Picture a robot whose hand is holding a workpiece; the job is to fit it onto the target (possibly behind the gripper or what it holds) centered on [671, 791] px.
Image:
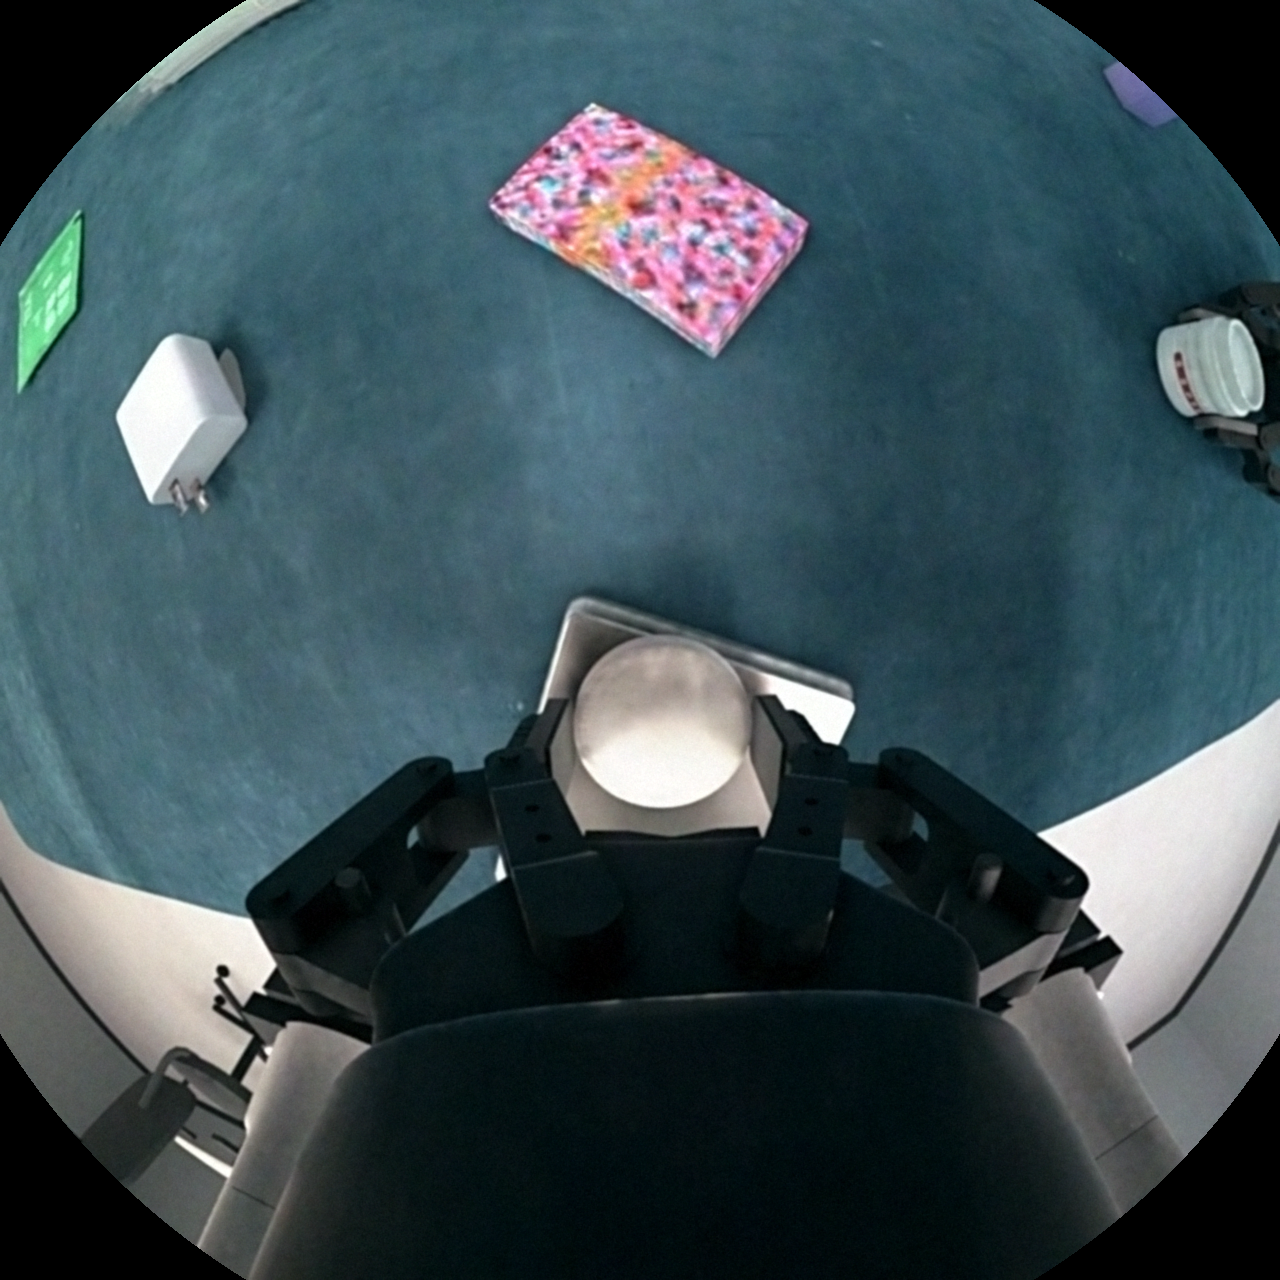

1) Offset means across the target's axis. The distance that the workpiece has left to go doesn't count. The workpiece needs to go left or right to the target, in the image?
Right
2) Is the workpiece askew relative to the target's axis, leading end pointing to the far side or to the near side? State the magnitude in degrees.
Far side, 1°
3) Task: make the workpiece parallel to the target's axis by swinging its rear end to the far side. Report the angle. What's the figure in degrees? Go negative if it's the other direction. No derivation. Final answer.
1
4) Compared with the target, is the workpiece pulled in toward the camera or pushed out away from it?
Pulled in
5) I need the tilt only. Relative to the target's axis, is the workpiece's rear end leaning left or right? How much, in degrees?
0°
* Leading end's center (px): (662, 718)
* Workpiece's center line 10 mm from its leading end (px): (663, 731)
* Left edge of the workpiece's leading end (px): (576, 725)
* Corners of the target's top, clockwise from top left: (569, 608), (859, 703), (744, 915), (500, 855)
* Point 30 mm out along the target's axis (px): (676, 843)
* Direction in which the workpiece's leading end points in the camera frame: [0.00, -0.24, 0.97]
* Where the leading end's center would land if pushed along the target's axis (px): (661, 716)
